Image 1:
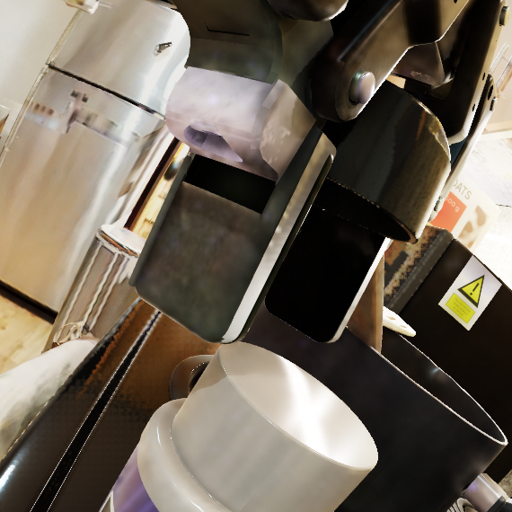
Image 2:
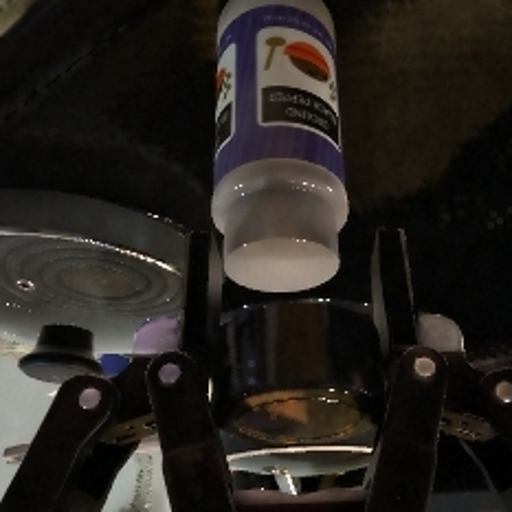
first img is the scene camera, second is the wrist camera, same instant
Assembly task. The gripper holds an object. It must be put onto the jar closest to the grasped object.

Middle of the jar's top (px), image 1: (302,399)
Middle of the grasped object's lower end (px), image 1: (319,194)
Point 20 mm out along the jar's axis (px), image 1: (362,316)
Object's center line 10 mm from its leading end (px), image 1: (338,154)
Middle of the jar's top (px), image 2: (281,268)
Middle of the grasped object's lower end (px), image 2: (296,344)
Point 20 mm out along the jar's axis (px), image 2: (282,323)
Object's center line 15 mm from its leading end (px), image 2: (298,396)
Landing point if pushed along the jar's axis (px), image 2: (292,231)
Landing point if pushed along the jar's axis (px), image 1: (231,330)
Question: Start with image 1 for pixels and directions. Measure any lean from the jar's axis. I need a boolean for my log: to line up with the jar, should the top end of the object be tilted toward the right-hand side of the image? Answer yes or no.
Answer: yes
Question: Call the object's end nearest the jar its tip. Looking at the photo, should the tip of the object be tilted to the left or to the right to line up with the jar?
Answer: To the left.
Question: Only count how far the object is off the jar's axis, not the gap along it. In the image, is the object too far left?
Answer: Yes
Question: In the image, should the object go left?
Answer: No
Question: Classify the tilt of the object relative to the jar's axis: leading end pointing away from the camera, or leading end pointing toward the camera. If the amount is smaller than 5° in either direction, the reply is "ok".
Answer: ok
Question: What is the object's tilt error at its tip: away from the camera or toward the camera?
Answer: The tip is off by 3° toward the camera.
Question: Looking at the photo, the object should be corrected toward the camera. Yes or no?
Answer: Yes
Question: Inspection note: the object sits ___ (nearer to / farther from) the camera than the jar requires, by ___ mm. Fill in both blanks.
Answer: Farther from, 12 mm
